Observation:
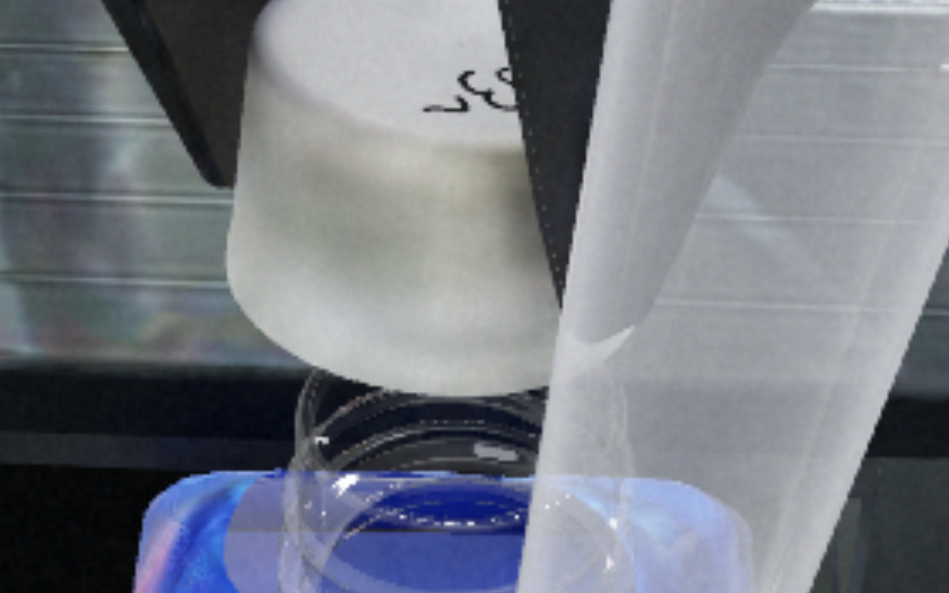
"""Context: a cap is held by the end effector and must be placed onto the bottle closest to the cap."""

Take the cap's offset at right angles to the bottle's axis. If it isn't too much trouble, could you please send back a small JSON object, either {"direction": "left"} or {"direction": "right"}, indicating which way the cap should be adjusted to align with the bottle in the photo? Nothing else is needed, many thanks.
{"direction": "right"}
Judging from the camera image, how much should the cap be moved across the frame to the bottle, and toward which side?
3 mm toward the right
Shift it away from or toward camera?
Toward
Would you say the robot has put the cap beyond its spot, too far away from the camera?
Yes
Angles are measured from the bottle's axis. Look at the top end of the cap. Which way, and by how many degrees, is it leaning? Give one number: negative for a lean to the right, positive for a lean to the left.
-6°
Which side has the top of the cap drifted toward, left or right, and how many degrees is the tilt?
Right, 6°
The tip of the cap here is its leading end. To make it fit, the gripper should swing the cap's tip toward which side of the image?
Right
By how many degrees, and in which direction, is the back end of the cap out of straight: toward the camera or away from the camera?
10°, away from the camera
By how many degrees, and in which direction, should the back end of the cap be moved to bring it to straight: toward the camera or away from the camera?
10°, toward the camera
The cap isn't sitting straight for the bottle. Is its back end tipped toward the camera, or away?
Away
